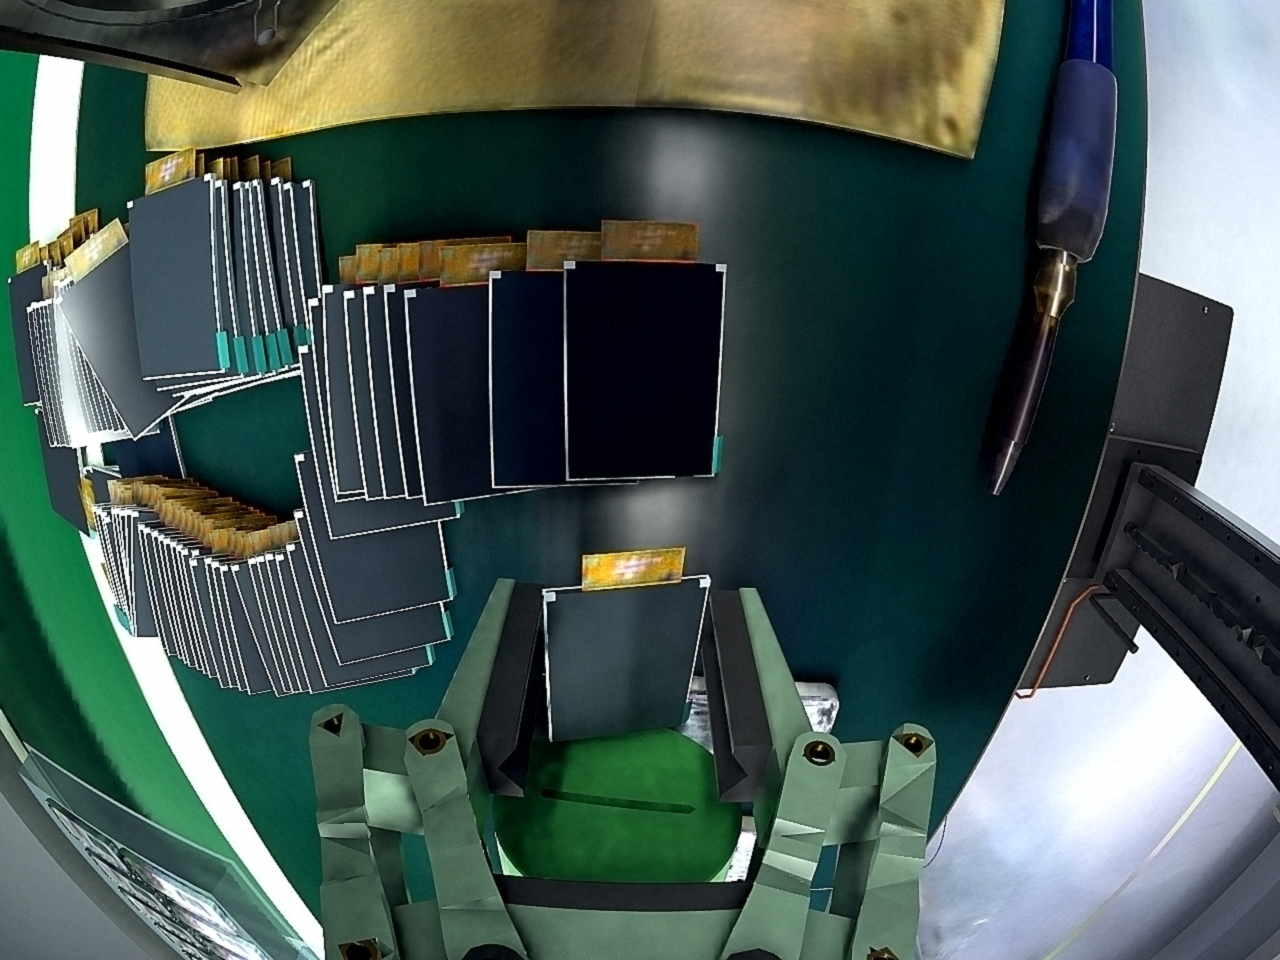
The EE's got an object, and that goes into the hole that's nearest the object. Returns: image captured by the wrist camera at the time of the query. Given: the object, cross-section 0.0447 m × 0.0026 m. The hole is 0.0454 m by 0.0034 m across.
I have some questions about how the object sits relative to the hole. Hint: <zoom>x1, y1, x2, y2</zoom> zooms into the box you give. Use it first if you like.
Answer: <zoom>420, 490, 890, 960</zoom>
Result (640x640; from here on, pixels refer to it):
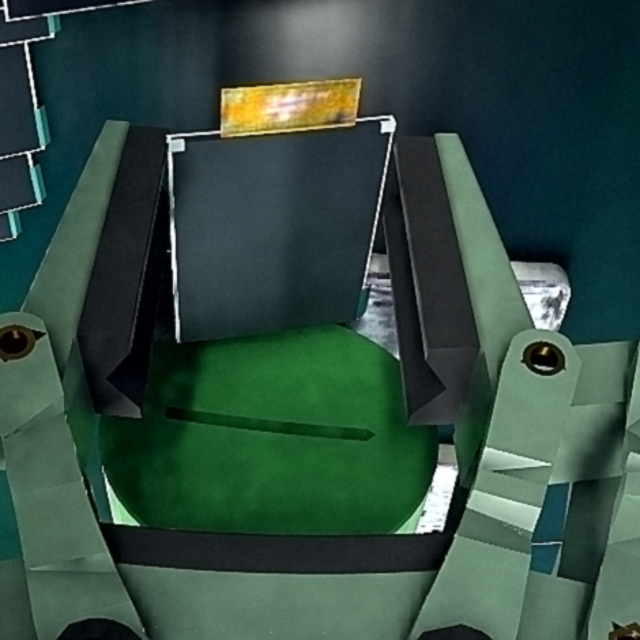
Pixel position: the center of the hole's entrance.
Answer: x=269, y=426
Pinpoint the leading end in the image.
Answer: x=273, y=330
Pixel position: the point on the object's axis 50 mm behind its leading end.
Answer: x=283, y=173
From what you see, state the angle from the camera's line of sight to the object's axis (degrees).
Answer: 37°
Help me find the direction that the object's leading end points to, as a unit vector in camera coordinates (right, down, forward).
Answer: [-0.06, 0.87, 0.48]
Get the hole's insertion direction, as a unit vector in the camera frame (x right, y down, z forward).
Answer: [-0.06, 0.93, 0.38]
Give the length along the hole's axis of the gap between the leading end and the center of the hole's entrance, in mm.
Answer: 6.3 mm
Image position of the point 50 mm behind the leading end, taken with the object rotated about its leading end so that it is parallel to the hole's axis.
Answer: x=282, y=154
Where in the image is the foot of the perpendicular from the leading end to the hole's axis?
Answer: x=270, y=408
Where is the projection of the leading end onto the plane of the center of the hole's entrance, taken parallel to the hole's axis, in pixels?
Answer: x=272, y=348
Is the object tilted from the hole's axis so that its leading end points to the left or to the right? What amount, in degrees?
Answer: 0°
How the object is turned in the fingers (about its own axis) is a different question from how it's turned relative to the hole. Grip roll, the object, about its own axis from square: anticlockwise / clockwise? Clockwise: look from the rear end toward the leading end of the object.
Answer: Anticlockwise
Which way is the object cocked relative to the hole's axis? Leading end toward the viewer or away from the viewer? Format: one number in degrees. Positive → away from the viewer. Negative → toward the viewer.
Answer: 7
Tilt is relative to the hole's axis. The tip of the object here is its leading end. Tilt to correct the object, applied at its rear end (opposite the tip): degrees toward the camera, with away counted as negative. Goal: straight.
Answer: -7°
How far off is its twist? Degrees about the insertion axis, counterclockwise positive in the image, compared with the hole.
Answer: +19
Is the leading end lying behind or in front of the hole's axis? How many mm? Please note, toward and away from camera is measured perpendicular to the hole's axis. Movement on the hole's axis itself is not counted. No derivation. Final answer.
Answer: Behind, 23.6 mm
